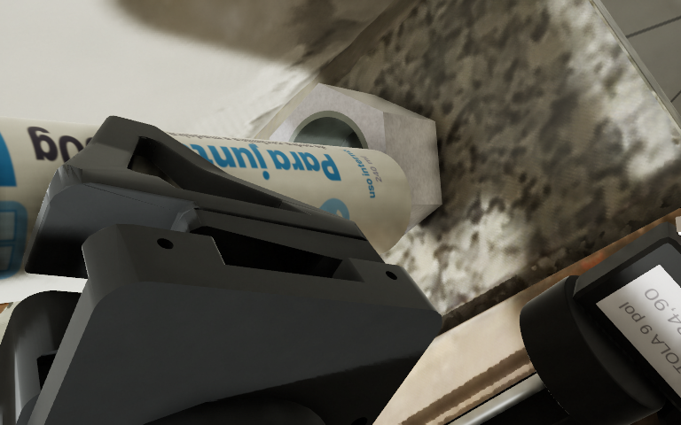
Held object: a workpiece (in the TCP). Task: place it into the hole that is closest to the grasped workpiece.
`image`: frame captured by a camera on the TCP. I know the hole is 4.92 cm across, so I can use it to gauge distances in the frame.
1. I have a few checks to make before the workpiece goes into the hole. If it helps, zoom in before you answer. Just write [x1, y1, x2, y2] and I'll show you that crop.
[220, 45, 600, 425]
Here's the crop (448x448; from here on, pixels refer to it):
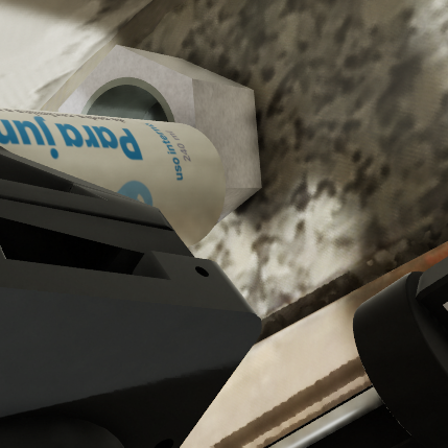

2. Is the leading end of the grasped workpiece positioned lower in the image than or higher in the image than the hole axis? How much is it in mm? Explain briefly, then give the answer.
Leading end at (172, 186), hole at (123, 145)
Gap along the axis ≈ 6.6 mm
Pushed straight in, it lands at (182, 186)
Its miss has a component of 38.8 px toward the bottom of the picture
Scale that way ≈ 2.53 px/mm
Offset = 38.8 / 2.53 = 15.3 mm
So: lower, 15.3 mm

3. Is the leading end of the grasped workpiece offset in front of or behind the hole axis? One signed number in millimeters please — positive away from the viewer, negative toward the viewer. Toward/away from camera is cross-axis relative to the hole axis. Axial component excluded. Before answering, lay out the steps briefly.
Leading end at (172, 186), hole at (123, 145)
Gap along the axis ≈ 6.6 mm
Pushed straight in, it lands at (182, 186)
Its miss has a component of 60.9 px toward the viewer
Scale that way ≈ 1.99 px/mm
Offset = 60.9 / 1.99 = 30.6 mm
So: -30.6
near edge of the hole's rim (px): (171, 145)
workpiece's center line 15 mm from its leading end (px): (147, 186)
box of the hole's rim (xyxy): [79, 85, 171, 205]
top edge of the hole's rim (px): (124, 84)
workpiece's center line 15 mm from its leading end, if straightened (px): (147, 186)
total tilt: 0°
